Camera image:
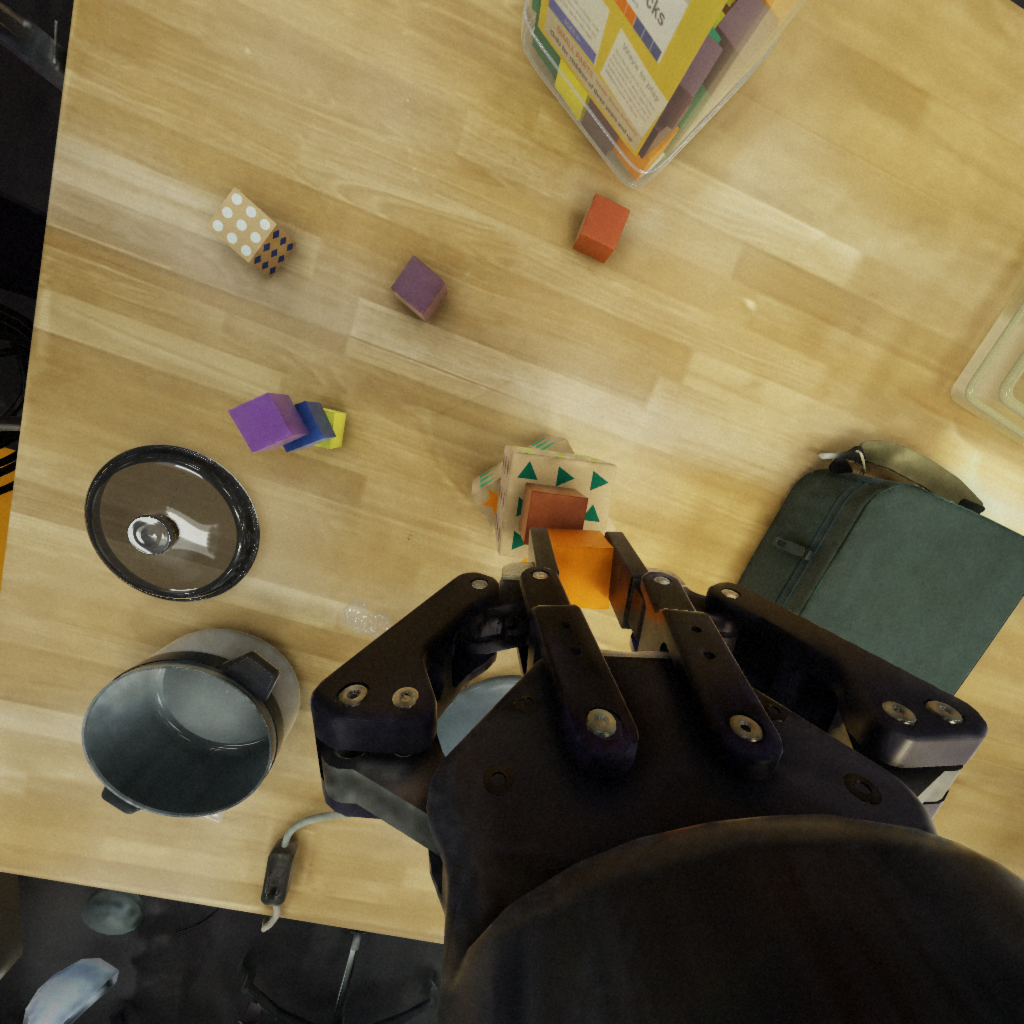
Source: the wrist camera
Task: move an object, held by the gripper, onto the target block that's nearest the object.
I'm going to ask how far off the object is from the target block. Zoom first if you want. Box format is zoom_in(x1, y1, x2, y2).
zoom_in(450, 430, 640, 620)
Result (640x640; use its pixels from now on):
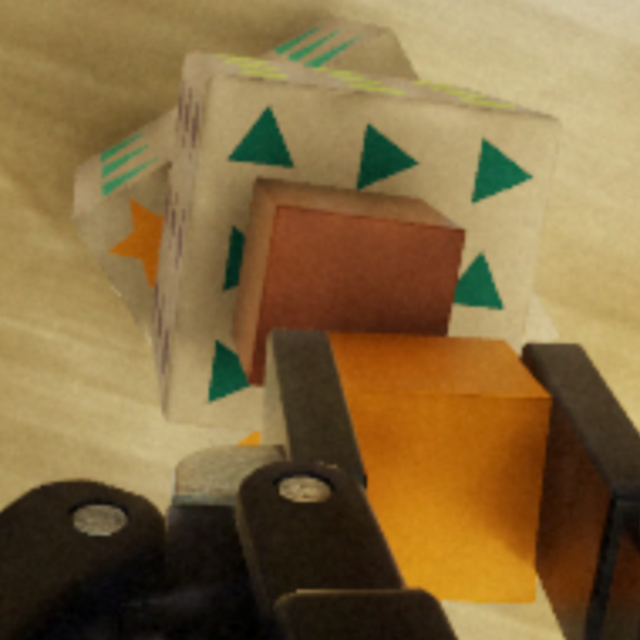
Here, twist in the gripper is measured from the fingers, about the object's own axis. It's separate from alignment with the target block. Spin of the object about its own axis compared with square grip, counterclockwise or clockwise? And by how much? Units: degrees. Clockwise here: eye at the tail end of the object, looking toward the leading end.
0 degrees
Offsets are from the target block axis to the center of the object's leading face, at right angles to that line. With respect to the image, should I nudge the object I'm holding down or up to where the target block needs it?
up
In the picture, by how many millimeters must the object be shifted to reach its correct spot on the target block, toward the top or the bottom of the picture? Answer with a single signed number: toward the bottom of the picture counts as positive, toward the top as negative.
-15.3 mm
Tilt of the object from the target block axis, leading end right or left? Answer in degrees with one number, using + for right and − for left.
3
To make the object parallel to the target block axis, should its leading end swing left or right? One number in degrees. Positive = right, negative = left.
-3
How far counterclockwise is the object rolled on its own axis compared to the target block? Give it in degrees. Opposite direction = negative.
6
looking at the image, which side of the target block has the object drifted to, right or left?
right
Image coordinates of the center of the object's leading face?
[401, 426]
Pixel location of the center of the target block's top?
[357, 308]
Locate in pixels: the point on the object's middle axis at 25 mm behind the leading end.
[436, 498]
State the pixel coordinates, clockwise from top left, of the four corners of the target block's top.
[276, 203], [469, 229], [435, 409], [246, 386]
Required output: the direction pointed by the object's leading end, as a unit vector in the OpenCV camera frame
[-0.02, -0.22, 0.97]
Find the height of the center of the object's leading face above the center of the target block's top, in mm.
3.4 mm
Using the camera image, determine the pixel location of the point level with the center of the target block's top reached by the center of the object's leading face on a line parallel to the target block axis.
[396, 418]
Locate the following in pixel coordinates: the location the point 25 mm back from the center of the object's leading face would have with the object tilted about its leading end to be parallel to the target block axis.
[448, 497]
